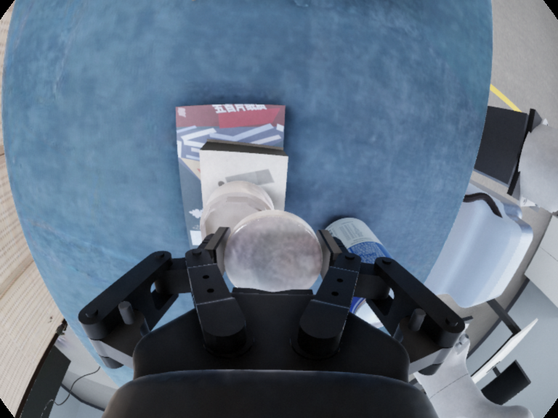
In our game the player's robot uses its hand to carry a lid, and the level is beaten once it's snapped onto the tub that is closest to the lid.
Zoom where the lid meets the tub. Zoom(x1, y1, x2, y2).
zoom(110, 120, 360, 370)
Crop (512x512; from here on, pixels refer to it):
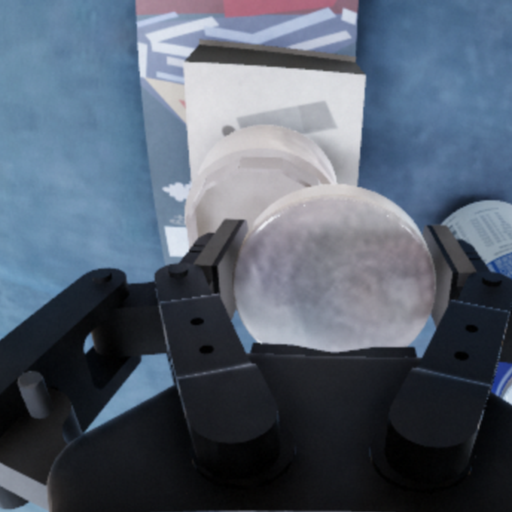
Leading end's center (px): [334, 274]
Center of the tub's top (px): [261, 238]
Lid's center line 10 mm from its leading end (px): [334, 290]
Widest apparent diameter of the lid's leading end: 190 px
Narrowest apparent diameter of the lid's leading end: 168 px
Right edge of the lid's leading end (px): [429, 276]
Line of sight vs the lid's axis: 27.1°
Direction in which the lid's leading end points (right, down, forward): [-0.01, -0.28, 0.96]
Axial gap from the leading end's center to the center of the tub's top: 18.5 mm
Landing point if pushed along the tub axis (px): [330, 242]
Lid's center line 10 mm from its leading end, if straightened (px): [336, 295]
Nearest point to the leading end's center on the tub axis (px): [257, 270]
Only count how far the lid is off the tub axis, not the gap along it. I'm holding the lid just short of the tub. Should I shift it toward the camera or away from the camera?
I should shift it toward the camera.
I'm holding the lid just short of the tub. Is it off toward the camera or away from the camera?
It's off away from the camera.
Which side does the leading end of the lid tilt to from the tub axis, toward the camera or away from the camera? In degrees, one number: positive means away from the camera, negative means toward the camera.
9.0
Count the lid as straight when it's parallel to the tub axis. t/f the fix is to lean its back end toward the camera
false
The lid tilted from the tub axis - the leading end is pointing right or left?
Right
